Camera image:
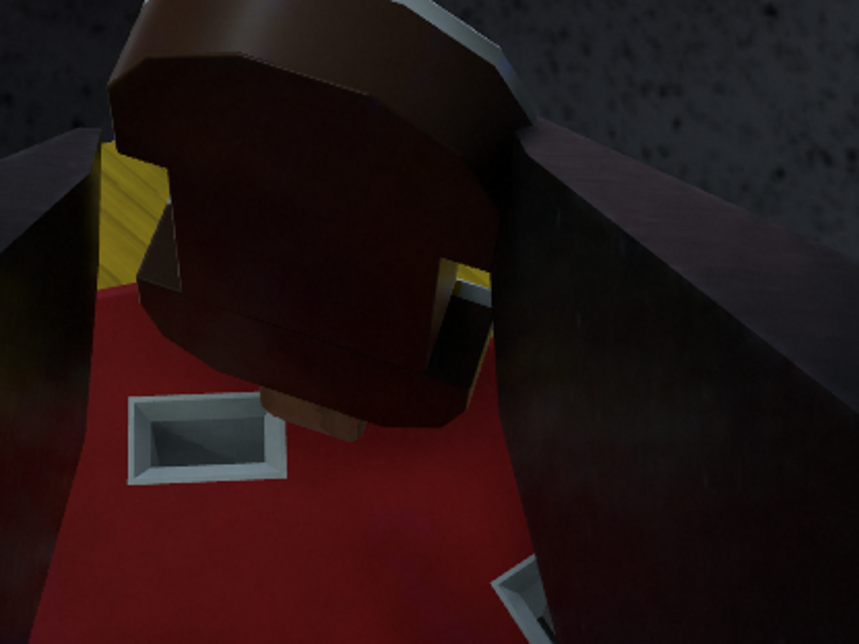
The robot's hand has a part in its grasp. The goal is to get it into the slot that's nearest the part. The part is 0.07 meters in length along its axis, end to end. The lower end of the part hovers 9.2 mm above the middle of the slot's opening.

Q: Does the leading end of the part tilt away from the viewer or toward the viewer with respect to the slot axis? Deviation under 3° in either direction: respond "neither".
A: neither
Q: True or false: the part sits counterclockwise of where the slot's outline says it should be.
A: False.
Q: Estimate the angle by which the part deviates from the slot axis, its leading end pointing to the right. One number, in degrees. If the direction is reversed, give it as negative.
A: -1
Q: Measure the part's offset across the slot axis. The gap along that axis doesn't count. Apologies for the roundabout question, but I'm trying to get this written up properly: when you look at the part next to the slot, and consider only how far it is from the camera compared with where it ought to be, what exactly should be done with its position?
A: Move it farther from the camera
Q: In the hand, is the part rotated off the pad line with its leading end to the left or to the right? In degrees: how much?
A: right, 3°
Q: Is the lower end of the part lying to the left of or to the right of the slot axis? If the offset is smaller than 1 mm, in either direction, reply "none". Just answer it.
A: right
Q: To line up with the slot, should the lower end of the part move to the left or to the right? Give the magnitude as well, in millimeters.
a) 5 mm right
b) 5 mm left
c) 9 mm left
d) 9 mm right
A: c
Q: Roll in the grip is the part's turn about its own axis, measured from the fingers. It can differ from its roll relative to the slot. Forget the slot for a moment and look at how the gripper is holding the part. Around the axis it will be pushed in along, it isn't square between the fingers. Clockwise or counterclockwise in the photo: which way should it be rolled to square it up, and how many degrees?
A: counterclockwise, 19 degrees
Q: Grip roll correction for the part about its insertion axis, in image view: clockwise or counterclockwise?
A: counterclockwise
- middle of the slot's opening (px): [207, 437]
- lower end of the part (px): [315, 422]
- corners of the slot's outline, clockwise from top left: [140, 408], [272, 402], [274, 466], [140, 472]
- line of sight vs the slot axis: 18°
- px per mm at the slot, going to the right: 11.3
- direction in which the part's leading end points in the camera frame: [-0.04, 0.54, 0.84]
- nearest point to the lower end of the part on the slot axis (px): [202, 402]
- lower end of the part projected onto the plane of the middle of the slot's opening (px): [315, 456]
